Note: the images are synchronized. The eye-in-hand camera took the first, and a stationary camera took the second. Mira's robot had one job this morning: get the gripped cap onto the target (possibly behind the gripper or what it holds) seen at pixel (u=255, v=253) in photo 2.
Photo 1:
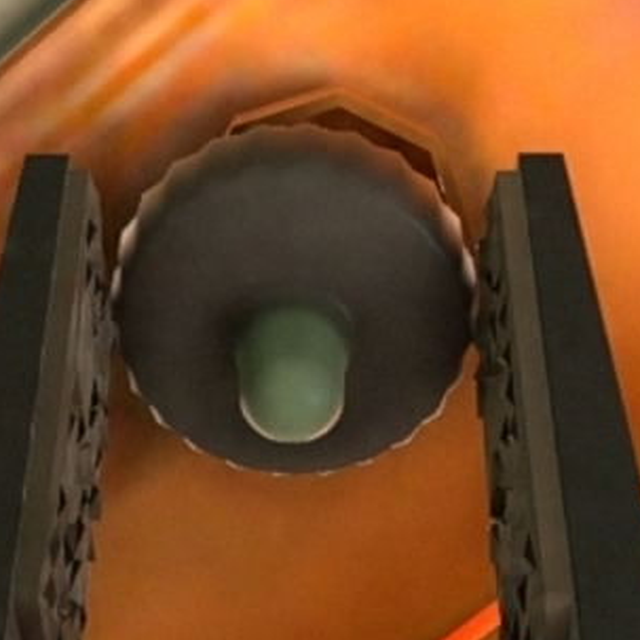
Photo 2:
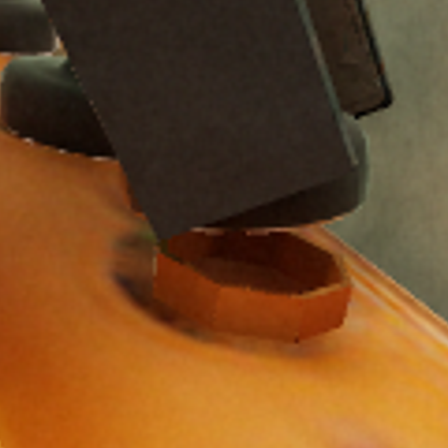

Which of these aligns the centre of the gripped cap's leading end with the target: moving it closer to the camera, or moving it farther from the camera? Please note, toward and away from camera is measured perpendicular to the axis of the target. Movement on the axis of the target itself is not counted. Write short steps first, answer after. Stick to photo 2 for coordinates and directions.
Photo 2: leading end at [247, 199], target at [255, 253]
Photo 1: leading end at [293, 282], target at [328, 237]
Let g be the gap along the axis, d the offset away from photo 2's camera, and s the offset to the right in photo 2
s ≈ -2.5 mm
In photo 2 it looks 7.2 mm out along the axis: 0.94 g + 0.34 d = 7.2
In photo 1 it looks -3.8 mm across the axis (right is positive): -0.99 d - 0.11 s = -3.8
Solving: g = 6.2 mm, d = 4.1 mm
Answer: closer
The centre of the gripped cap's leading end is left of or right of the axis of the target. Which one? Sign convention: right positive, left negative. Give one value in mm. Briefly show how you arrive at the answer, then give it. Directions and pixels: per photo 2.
Leading end at [247, 199], target at [255, 253]
Gap along the axis ≈ 6.1 mm
Pushed straight on, it lands at [240, 239]
Its miss has a component of 17.2 px left
Scale that way ≈ 6.76 px/mm
Offset = 17.2 / 6.76 = 2.5 mm
Answer: -2.5
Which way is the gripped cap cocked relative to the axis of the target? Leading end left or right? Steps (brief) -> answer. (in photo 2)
Leading end at [247, 199]
10 mm back along its center line: [244, 125]
If it were straight, that would be at [260, 128]
The difference has a component of 16.3 px left
At about 7.21 px/mm, that's 16.3 / 7.21 = 2.3 mm
Its back end leans asin(2.3 / 10) = 13° that way, so its leading end points right
Answer: right
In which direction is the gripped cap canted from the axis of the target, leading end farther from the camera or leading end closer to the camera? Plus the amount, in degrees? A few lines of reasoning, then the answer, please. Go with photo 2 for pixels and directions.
If it were straight, the gripped cap would be seen about 73° from end-on
It's seen about 76° from end-on
Its back end leans 76 - 73 = 3° farther from the camera, so its leading end points closer to the camera
Answer: closer, 3 degrees
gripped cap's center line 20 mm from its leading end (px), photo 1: [291, 386]
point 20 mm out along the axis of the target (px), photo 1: [331, 287]
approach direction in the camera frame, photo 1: [0.06, -0.18, 0.98]
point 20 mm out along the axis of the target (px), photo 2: [282, 110]
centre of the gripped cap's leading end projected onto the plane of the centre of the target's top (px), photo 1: [293, 267]
